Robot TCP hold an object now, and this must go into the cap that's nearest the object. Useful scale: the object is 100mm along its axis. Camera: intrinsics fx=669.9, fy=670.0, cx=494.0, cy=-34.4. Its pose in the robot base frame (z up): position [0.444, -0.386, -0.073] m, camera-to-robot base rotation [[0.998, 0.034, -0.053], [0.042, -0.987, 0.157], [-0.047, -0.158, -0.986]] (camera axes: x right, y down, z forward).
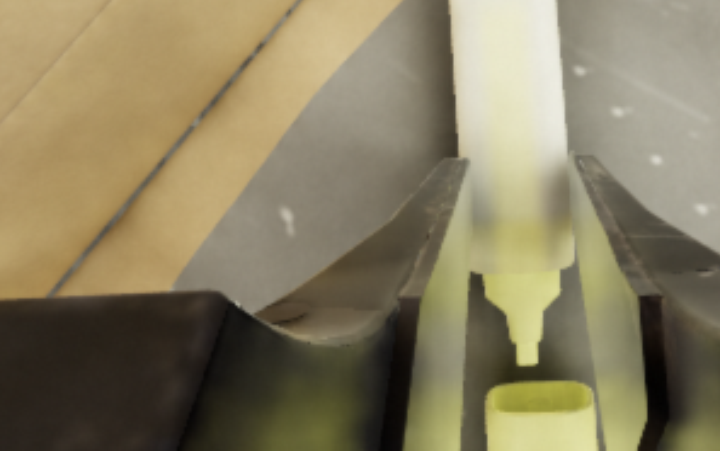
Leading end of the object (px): x=527, y=363
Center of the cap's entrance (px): x=539, y=397
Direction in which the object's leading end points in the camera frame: [0.07, 1.00, -0.01]
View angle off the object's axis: 60 degrees
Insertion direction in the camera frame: [0.06, 0.99, -0.16]
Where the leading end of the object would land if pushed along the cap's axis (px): x=530, y=402
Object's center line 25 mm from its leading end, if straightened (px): x=520, y=243

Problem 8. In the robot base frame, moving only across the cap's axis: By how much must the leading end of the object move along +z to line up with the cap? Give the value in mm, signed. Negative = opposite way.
-2.2

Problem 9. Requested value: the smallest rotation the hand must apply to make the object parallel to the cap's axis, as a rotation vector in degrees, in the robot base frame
[-9, -1, 0]

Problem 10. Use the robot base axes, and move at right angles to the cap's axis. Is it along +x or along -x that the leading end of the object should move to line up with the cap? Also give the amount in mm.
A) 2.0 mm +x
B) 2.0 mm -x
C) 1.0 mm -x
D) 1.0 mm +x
A

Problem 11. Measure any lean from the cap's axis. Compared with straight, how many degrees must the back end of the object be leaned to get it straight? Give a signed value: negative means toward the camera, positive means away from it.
+9°

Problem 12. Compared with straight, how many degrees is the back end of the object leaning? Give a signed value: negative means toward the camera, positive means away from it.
-9°

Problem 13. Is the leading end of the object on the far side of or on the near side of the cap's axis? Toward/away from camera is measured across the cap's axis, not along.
Near side

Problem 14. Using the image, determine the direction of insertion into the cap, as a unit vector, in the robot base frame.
[0.10, -1.00, 0.00]
